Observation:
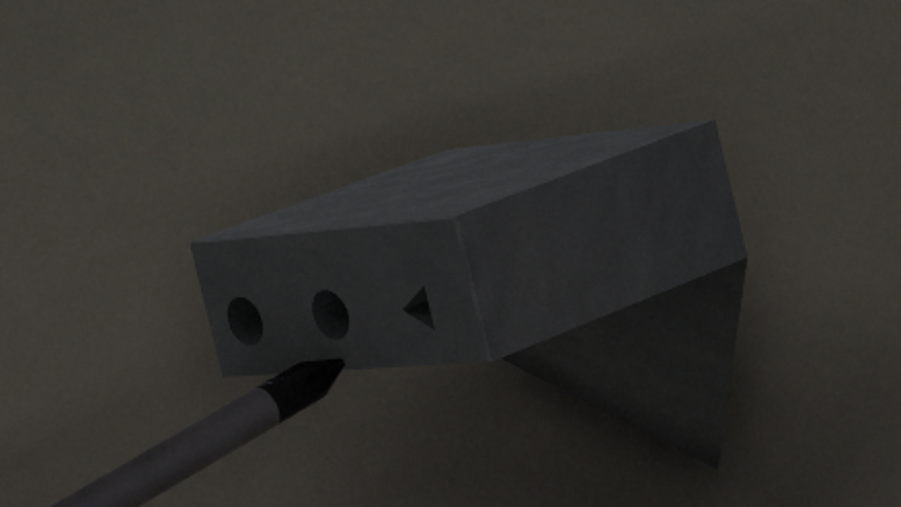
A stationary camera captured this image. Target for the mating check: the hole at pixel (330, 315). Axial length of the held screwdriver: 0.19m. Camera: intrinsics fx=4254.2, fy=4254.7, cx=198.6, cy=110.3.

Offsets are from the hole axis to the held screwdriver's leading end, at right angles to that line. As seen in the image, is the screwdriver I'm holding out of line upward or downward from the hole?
downward
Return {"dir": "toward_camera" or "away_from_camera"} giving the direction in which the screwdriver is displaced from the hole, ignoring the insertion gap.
{"dir": "toward_camera"}
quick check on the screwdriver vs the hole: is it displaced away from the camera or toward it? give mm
toward the camera, 1.0 mm
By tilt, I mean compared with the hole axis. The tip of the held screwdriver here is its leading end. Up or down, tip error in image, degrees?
Up 7°
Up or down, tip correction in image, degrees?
Down 7°
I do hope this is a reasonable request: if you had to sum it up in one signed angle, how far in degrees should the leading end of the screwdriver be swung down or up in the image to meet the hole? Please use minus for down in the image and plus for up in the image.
-7°
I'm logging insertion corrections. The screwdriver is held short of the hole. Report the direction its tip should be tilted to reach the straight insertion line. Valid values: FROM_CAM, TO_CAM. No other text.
FROM_CAM
